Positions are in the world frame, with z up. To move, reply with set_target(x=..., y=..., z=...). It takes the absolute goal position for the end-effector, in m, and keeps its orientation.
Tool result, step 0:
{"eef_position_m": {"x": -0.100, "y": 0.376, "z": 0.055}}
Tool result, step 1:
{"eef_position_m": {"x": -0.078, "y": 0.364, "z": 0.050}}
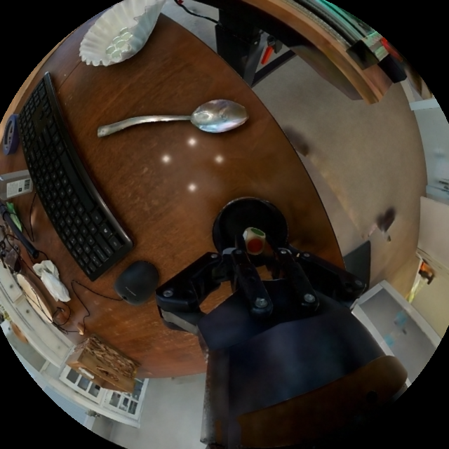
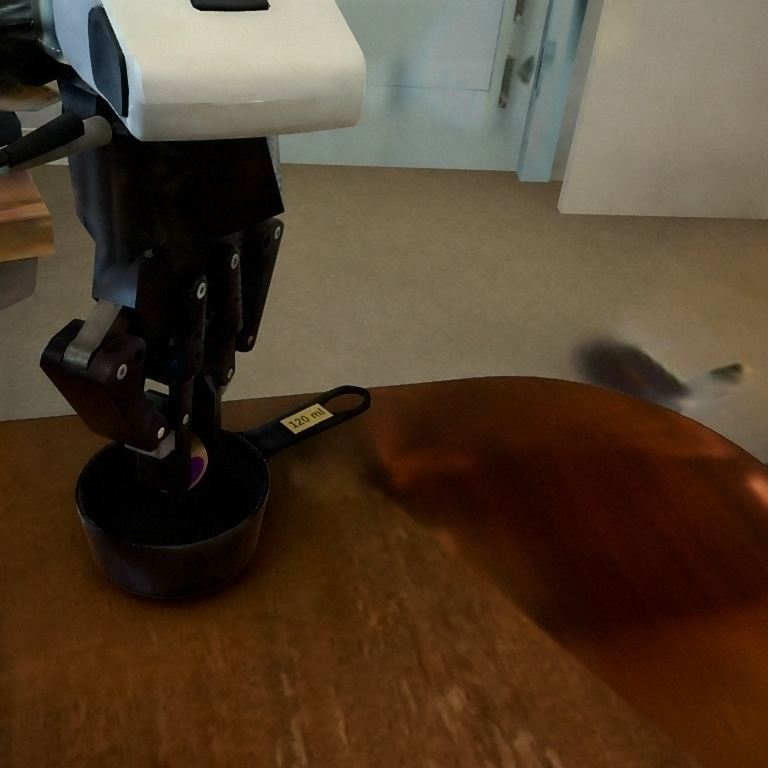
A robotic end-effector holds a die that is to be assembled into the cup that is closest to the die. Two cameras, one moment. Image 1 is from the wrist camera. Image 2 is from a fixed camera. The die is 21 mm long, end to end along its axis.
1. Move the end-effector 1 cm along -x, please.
set_target(x=-0.088, y=0.364, z=0.050)
